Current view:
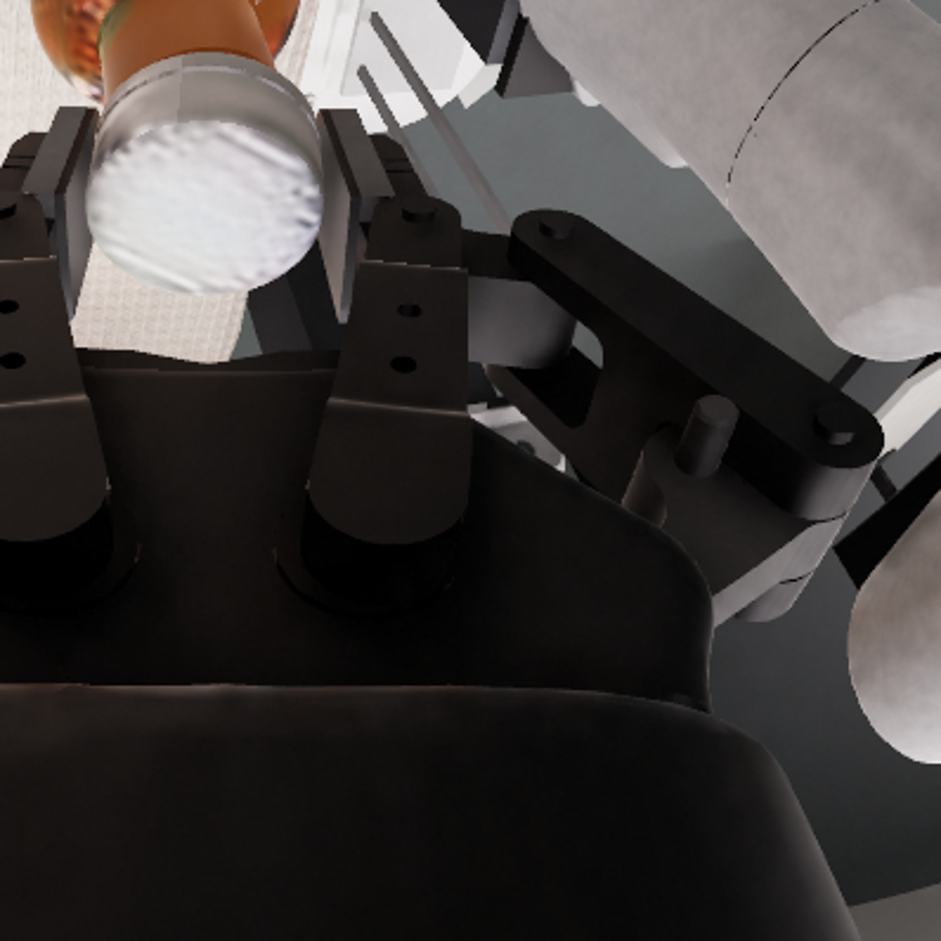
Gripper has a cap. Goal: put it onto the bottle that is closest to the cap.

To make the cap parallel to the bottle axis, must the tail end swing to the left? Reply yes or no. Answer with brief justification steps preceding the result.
Leading end at (207, 148)
10 mm back along its center line: (207, 182)
If it were straight, that would be at (219, 186)
The difference has a component of 10.2 px to the left
At about 5.83 px/mm, that's 10.2 / 5.83 = 1.7 mm
Its tail end leans asin(1.7 / 10) = 10° that way, so its leading end points to the right
Final answer: No
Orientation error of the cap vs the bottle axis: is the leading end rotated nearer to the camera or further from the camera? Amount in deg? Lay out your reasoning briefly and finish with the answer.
Leading end at (207, 148)
10 mm back along its center line: (207, 182)
If it were straight, that would be at (219, 186)
The difference has a component of 5.6 px nearer to the camera
At about 3.99 px/mm, that's 5.6 / 3.99 = 1.4 mm
Its tail end leans asin(1.4 / 10) = 8° that way, so its leading end points further from the camera
Final answer: 8° further
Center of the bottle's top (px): (199, 121)
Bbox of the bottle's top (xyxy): [108, 46, 286, 185]
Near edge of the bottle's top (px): (178, 51)
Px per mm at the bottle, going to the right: 5.3
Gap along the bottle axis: 7.7 mm
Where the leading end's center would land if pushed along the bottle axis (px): (199, 121)
